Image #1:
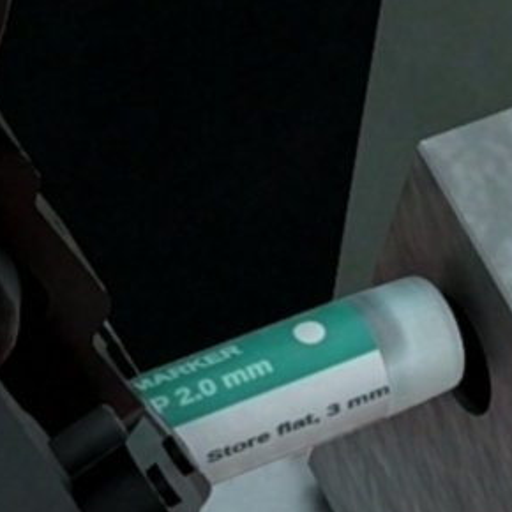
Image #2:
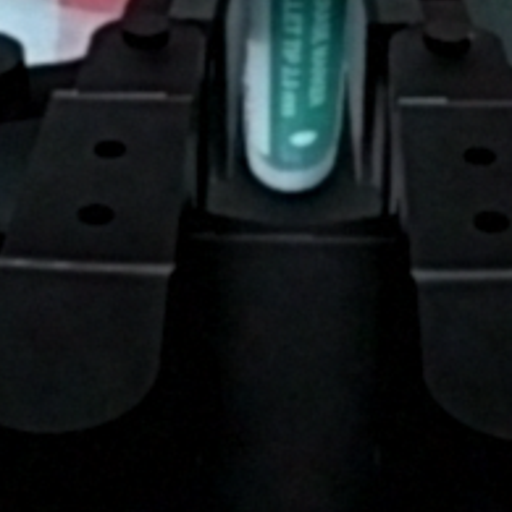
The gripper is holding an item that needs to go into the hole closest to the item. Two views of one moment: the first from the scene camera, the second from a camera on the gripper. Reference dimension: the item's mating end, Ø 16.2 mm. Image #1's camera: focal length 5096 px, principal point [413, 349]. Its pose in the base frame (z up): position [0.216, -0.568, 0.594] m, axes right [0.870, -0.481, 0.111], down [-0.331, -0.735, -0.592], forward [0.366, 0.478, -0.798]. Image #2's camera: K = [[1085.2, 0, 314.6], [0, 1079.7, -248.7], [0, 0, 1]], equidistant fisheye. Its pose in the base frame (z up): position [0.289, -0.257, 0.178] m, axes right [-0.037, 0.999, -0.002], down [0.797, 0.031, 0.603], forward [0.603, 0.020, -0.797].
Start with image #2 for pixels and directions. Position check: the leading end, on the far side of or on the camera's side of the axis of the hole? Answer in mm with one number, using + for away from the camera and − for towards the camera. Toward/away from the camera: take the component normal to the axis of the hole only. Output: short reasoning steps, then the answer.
Image #2: leading end at [291, 157], hole at [282, 142]
Image #1: leading end at [439, 328], hole at [457, 353]
Let g be the gap along the axis, d the offset away from image #2's camera, and s the offset to the right in image #2
s ≈ 1.7 mm
In image #2 it looks -2.7 mm out along the axis: 0.53 g + 0.85 d - 0.01 s = -2.7
In image #1 it looks 1.0 mm out along the axis: 0.93 g + 0.32 d + 0.19 s = 1.0
Solving: g = 2.3 mm, d = -4.6 mm
Final answer: -4.6
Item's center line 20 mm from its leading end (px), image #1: [303, 381]
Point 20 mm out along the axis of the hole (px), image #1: [322, 405]
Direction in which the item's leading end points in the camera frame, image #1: [0.87, -0.34, 0.36]
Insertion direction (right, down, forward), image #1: [0.87, -0.33, 0.37]
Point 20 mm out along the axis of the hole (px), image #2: [283, 81]
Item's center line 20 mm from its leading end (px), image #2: [293, 95]
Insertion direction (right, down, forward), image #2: [-0.04, 0.80, 0.60]
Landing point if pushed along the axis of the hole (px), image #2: [290, 164]
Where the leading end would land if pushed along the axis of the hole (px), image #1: [456, 322]
